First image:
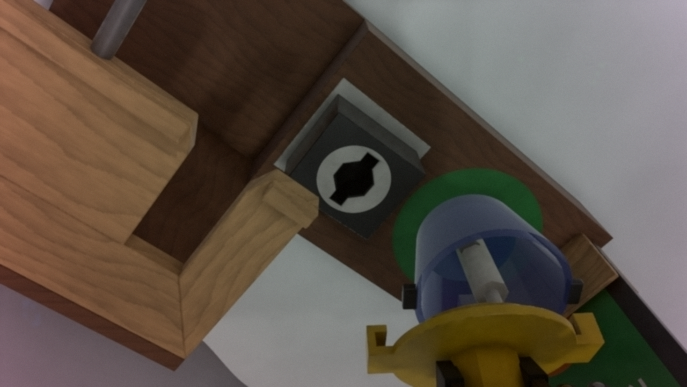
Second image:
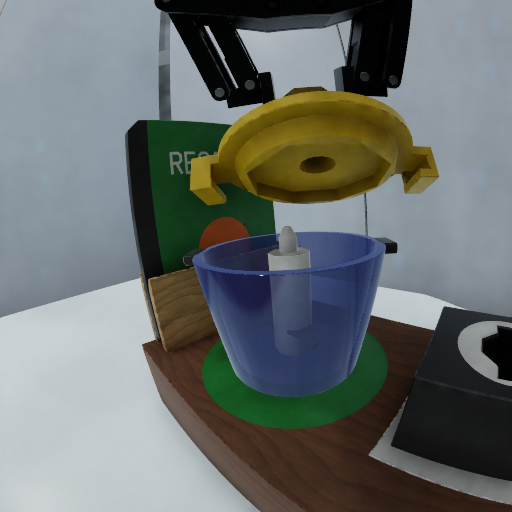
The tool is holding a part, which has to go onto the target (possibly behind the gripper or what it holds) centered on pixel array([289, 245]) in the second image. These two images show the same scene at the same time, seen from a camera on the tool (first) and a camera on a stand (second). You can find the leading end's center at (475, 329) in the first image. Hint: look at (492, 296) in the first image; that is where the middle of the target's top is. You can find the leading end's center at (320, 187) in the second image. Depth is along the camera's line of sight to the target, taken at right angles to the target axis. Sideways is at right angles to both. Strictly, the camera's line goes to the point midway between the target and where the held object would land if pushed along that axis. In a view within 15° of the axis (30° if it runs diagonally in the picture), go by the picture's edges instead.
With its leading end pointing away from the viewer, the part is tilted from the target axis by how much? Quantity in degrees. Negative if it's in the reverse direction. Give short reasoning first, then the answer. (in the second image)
If it were straight, the part would be seen about 92° from end-on
It's seen about 112° from end-on
Its rear end leans 112 - 92 = 20° away from the viewer, so its leading end points toward the viewer
So: -20
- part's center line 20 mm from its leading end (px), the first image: (486, 379)
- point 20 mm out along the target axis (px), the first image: (507, 329)
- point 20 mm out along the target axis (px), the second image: (284, 188)
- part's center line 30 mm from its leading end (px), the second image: (309, 118)
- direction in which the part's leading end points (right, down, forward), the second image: [0.04, 0.99, -0.14]
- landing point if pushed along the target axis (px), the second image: (324, 243)
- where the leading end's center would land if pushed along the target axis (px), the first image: (463, 297)
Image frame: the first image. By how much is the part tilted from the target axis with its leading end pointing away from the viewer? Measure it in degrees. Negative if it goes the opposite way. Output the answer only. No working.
-19
